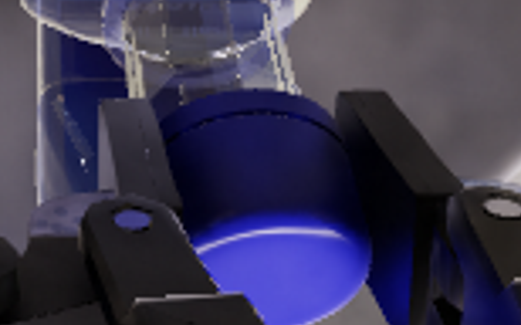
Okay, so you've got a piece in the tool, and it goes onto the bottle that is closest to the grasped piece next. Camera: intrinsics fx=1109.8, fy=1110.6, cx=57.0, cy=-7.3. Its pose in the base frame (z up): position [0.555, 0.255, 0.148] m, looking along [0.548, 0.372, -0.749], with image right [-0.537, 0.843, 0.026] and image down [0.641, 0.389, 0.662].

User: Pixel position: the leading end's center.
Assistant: (240, 158)
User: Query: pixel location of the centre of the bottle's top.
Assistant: (214, 117)
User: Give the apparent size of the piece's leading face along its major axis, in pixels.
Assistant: 207 px
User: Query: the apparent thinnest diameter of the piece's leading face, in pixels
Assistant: 129 px
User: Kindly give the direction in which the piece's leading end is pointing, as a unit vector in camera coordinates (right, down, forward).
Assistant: [-0.04, -0.67, 0.74]
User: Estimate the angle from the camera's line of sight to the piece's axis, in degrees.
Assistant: 52 deg
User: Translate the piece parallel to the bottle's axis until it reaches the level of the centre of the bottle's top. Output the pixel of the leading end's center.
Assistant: (236, 141)
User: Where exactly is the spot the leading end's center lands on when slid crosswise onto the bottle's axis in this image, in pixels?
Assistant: (217, 134)
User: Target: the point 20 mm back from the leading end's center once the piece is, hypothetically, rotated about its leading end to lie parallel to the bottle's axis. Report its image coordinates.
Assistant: (261, 268)
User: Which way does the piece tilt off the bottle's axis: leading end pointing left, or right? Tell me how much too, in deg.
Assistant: 0 deg
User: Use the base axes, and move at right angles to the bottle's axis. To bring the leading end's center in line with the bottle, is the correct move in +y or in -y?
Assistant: -y
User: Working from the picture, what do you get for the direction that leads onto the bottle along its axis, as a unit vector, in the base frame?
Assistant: [0.00, 0.00, -1.00]
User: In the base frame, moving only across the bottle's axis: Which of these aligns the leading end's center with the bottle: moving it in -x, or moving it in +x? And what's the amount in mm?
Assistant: -x, 2.5 mm
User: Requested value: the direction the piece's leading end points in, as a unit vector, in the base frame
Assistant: [-0.01, -0.02, -1.00]
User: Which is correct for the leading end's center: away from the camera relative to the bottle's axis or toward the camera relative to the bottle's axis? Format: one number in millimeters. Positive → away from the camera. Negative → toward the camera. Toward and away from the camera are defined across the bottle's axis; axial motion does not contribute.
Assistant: 6.3
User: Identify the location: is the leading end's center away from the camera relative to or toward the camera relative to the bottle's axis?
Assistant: away
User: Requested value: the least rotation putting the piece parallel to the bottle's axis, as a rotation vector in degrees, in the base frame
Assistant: [1, -1, 0]
